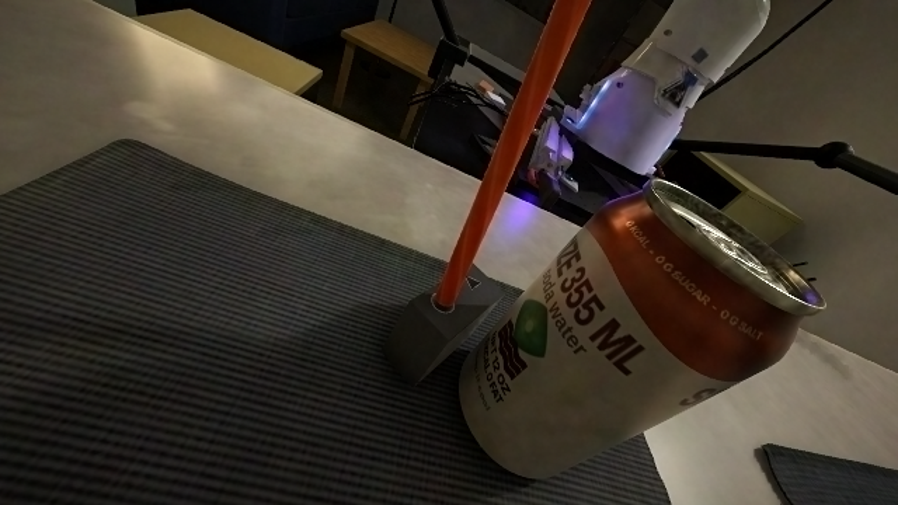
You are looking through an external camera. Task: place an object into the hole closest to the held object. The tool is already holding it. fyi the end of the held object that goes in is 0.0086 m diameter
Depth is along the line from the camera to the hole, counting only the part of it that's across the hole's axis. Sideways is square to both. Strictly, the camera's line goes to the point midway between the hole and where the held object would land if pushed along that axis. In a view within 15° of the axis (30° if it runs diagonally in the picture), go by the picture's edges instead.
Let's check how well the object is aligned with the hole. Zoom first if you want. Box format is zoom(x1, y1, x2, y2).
zoom(370, 210, 520, 360)
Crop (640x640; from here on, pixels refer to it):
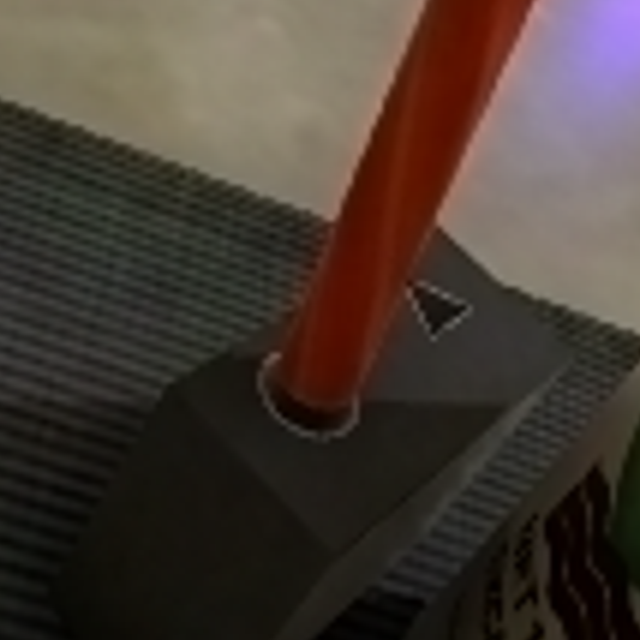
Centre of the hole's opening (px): (309, 393)
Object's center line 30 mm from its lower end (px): (419, 140)
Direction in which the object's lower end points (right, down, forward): [-0.32, 0.80, 0.52]
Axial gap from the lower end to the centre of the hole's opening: 2.0 mm
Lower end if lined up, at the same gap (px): (317, 381)
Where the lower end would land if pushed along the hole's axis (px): (307, 393)
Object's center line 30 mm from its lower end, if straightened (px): (455, 174)
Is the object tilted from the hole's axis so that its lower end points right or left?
Right
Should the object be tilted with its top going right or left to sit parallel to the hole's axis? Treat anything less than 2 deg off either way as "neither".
Right
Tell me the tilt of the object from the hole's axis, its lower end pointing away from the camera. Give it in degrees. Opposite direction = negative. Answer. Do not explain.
-4
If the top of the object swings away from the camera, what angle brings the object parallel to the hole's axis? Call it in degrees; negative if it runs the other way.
-4
